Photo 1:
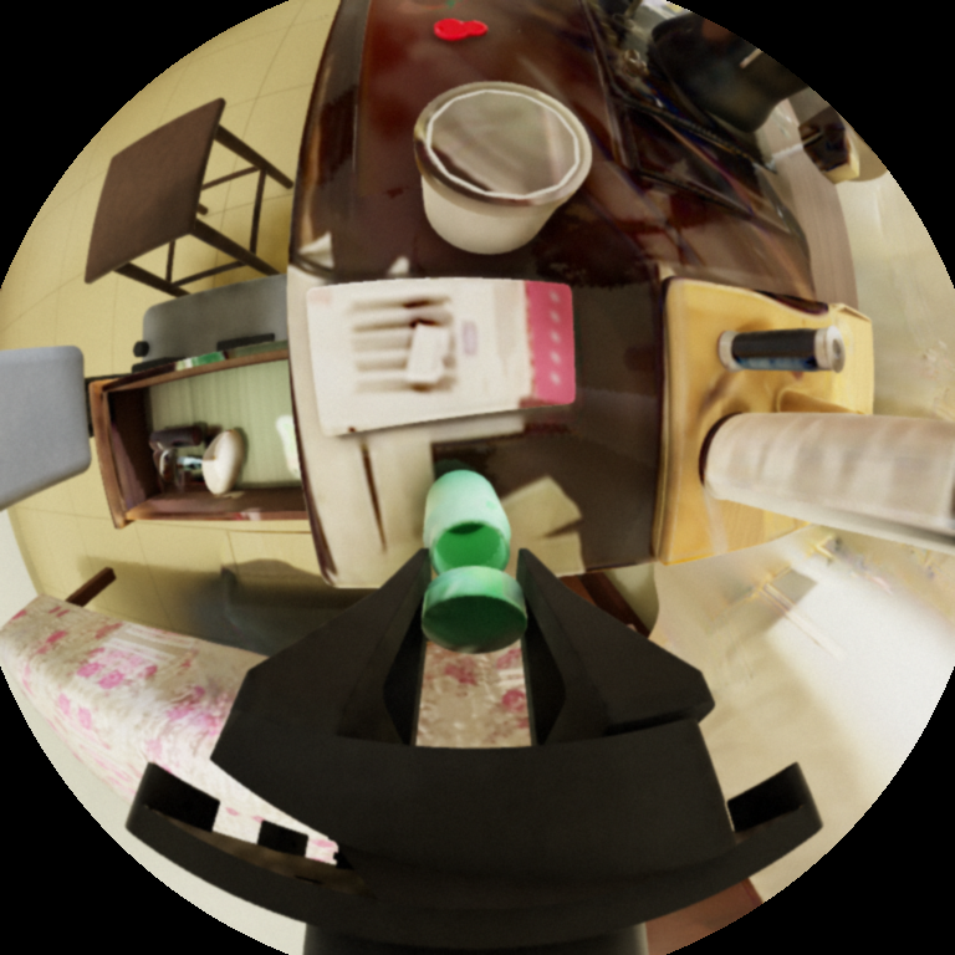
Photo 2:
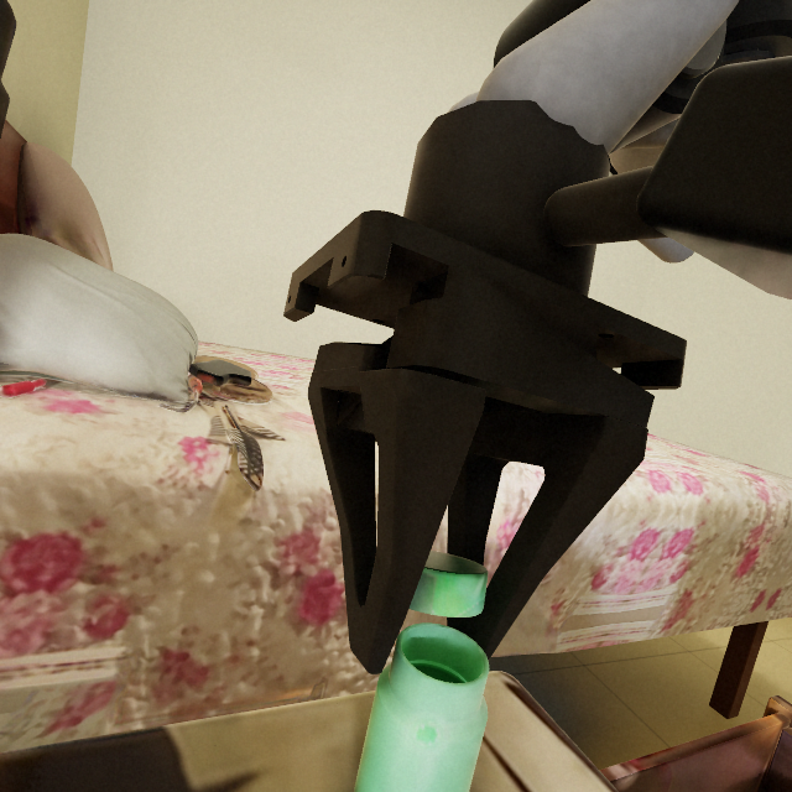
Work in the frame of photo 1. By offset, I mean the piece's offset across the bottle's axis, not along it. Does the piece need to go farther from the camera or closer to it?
Closer to the camera, by 10.3 mm.

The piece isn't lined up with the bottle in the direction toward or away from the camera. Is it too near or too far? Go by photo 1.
Too far

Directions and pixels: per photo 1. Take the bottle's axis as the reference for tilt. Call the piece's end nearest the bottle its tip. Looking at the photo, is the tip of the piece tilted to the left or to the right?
To the right.

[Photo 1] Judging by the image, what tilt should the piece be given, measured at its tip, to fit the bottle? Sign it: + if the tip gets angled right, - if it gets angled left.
-7°

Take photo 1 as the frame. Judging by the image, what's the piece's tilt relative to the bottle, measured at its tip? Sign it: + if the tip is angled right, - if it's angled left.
7°

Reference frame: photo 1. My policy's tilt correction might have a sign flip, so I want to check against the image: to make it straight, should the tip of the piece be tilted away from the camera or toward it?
The tip should be tilted away from the camera.
